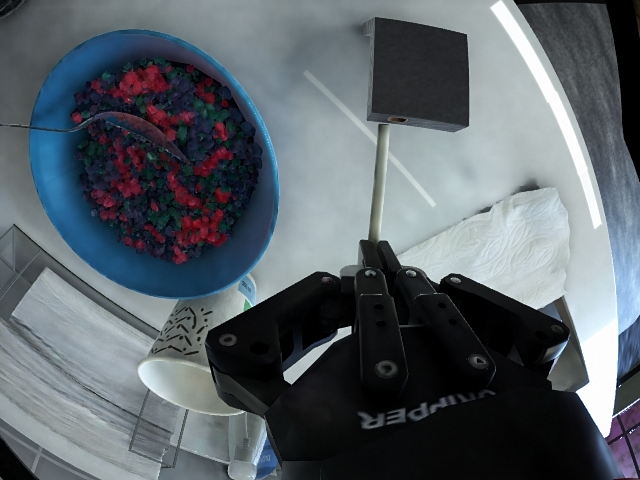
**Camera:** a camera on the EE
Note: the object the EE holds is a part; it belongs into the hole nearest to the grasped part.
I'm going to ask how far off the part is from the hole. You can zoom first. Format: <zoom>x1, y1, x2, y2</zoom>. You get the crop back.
<zoom>330, 100, 430, 200</zoom>
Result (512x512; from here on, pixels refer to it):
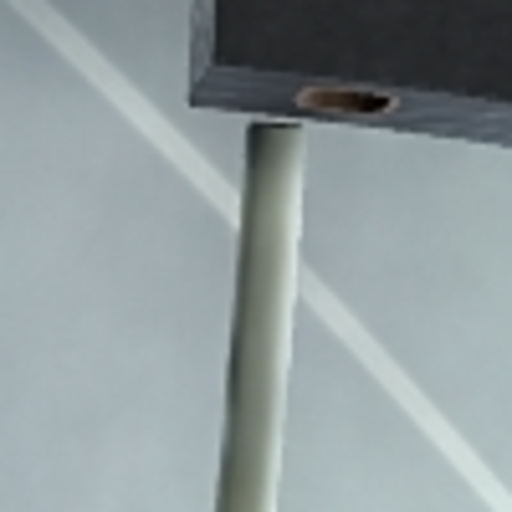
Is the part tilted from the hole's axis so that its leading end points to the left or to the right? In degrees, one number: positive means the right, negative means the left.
1
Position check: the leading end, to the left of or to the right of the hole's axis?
Left
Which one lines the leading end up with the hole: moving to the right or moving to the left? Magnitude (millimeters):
Right, 6.4 mm
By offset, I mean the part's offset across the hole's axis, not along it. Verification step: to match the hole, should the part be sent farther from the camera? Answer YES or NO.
NO
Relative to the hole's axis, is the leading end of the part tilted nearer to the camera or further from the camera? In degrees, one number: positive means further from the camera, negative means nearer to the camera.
-14
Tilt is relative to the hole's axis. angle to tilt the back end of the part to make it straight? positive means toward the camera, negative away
+14°
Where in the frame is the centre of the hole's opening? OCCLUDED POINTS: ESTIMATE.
(346, 101)
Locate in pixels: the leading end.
(276, 122)
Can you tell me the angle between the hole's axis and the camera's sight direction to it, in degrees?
77°
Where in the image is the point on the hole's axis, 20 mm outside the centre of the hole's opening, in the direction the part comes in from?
(334, 320)
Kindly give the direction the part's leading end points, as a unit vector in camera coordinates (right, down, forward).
[0.03, -0.92, -0.40]
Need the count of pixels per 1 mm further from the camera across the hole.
2.6
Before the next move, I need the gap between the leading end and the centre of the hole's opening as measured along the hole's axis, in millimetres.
0.6 mm
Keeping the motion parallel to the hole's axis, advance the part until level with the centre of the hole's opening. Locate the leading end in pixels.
(276, 116)
